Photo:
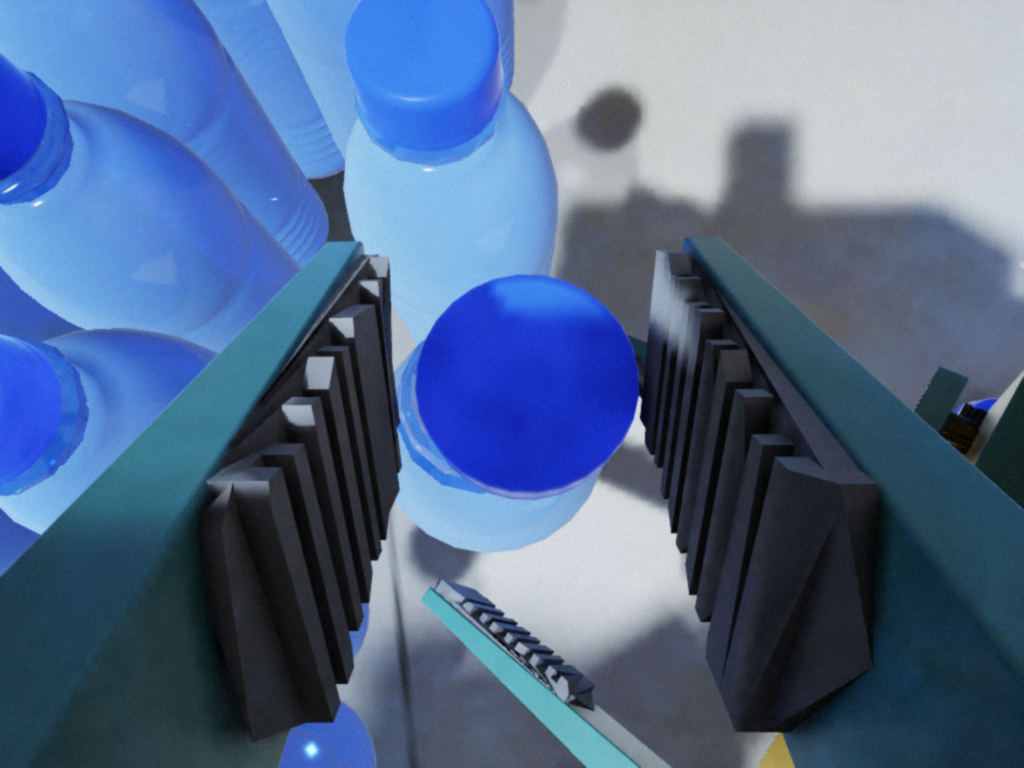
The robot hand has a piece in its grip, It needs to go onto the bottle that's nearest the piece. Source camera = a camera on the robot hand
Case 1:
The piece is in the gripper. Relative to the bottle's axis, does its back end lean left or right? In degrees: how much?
0°
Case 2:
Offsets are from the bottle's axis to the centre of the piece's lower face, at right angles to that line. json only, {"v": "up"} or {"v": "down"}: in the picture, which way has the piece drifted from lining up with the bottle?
{"v": "down"}
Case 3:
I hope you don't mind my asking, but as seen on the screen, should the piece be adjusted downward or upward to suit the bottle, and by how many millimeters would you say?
Upward, 2.8 mm
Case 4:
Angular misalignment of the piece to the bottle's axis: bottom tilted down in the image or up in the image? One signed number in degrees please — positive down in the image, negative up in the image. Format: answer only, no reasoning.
1
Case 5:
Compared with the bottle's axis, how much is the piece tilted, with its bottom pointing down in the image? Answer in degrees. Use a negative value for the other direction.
1
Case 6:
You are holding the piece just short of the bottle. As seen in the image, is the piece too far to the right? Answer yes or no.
Yes
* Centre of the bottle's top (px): (475, 390)
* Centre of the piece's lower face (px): (526, 397)
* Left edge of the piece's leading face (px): (425, 397)
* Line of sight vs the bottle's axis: 11°
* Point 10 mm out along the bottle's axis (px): (471, 378)
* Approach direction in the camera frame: [0.01, 0.19, 0.98]
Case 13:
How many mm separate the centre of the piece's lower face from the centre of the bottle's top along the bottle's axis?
Can't tell exactly from nearly end-on: roughly 5 to 16 mm. A side view would help.
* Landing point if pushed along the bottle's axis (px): (525, 408)
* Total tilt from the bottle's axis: 1°
